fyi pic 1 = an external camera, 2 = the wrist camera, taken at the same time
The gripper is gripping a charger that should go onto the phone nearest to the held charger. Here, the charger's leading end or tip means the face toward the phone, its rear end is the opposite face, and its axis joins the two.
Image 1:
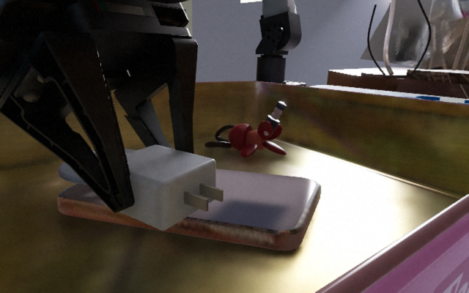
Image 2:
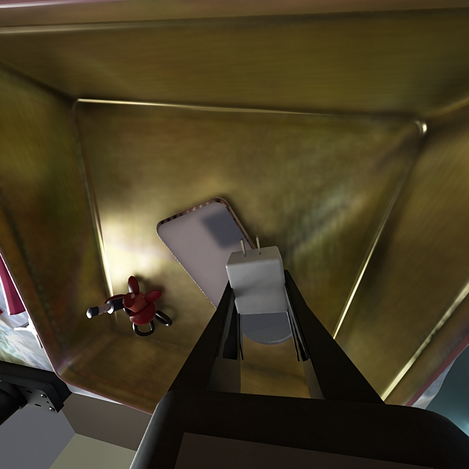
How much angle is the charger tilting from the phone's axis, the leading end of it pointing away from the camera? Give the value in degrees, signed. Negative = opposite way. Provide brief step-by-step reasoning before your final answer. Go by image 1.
Leading end at (160, 202)
20 mm back along its center line: (158, 168)
If it were straight, that would be at (158, 168)
The difference has a component of 0.0 px nearer to the camera
At about 0.68 px/mm, that's 0.0 / 0.68 = 0.0 mm
Its rear end leans asin(0.0 / 20) = 0° that way
Answer: 0
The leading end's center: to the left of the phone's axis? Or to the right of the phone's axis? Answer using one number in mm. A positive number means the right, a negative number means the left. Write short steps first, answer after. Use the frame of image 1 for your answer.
Leading end at (160, 202), phone at (197, 186)
Gap along the axis ≈ 2.1 mm
Pushed straight on, it lands at (160, 205)
Its miss has a component of 37.5 px to the left
Scale that way ≈ 1.7 px/mm
Offset = 37.5 / 1.7 = 22.1 mm
Answer: -22.1
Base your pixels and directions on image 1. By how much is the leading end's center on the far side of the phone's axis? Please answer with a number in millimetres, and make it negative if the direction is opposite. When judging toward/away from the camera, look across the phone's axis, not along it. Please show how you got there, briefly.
Image 1: leading end at (160, 202), phone at (197, 186)
Image 2: leading end at (257, 272), phone at (225, 274)
Let g be the gap along the axis, d the offset away from image 1's camera, and s the offset to the right in image 1
s ≈ -22.1 mm
In image 1 it looks -8.2 mm out along the axis: 0.91 g + 0.41 d + 0.02 s = -8.2
In image 2 it looks -13.1 mm out along the axis: 0.57 g + 0.8 d - 0.19 s = -13.1
Solving: g = 1.8 mm, d = -22.9 mm
Answer: -22.9
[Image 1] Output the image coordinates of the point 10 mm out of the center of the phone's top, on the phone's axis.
(197, 172)
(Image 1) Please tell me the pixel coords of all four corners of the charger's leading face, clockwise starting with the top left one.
(100, 205), (158, 180), (217, 199), (163, 233)
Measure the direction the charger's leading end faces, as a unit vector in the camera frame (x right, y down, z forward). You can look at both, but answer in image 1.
[-0.02, 0.95, 0.30]
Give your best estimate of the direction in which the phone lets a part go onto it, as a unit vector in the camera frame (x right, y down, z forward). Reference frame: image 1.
[-0.03, 0.96, 0.29]
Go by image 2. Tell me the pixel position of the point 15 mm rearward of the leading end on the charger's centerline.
(257, 281)
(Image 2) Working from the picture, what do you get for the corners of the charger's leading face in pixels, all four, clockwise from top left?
(230, 251), (277, 245), (284, 291), (241, 295)
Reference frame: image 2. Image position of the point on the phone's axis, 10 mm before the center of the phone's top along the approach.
(222, 280)
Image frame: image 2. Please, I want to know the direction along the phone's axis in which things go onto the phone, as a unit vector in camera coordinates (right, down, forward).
[0.16, -0.29, 0.94]
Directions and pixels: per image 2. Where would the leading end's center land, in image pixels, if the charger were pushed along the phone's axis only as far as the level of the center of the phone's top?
(257, 270)
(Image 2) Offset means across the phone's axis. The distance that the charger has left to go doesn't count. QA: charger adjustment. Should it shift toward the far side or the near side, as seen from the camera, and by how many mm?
Far side, 12.3 mm
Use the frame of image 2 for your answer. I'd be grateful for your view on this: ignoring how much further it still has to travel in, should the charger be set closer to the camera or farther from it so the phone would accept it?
farther
